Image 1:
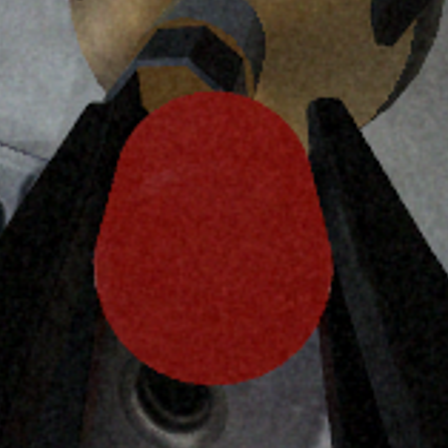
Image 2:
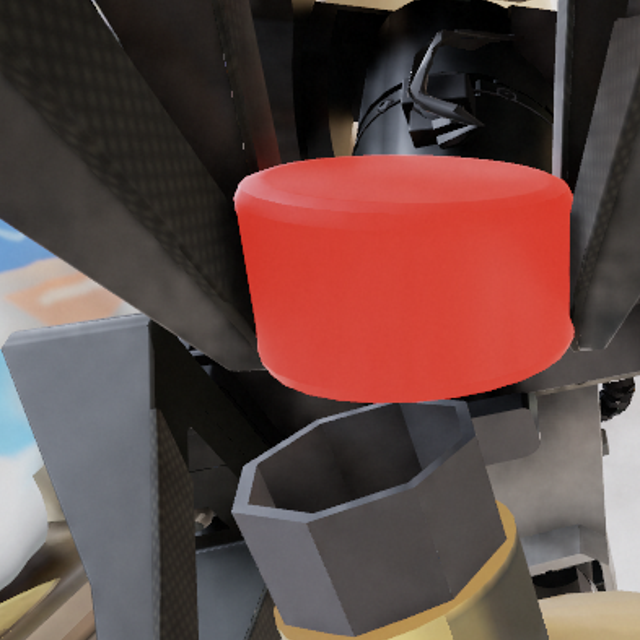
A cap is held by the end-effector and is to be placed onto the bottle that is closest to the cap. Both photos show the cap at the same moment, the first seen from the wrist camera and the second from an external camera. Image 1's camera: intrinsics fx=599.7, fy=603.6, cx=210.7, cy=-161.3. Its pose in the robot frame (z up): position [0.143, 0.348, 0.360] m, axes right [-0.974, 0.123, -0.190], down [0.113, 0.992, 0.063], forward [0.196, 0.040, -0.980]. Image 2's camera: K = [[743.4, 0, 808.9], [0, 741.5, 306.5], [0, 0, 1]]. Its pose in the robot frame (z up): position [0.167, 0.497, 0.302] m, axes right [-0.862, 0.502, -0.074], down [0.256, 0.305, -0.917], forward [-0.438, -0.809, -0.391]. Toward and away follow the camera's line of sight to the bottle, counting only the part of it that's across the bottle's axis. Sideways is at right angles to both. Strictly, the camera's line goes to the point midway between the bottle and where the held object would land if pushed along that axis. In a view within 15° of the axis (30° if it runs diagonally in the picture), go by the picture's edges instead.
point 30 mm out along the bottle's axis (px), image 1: (112, 240)
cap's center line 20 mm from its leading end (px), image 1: (212, 278)

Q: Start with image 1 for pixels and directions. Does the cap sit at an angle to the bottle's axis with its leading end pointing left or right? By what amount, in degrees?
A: left, 10°

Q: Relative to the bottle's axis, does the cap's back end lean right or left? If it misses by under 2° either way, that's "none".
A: right
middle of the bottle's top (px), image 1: (169, 124)
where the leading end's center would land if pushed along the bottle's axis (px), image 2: (457, 433)
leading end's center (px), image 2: (430, 347)

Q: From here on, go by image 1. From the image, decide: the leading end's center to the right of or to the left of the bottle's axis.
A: right

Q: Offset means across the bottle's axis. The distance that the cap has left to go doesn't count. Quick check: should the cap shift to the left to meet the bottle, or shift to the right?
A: It should shift to the left.
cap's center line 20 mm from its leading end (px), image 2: (417, 176)
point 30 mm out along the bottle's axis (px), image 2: (272, 208)
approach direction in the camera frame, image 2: [0.07, 0.92, 0.39]
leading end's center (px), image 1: (213, 181)
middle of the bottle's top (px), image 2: (361, 450)
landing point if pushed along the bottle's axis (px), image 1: (225, 140)
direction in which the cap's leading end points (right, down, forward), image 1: [0.01, -0.06, 1.00]
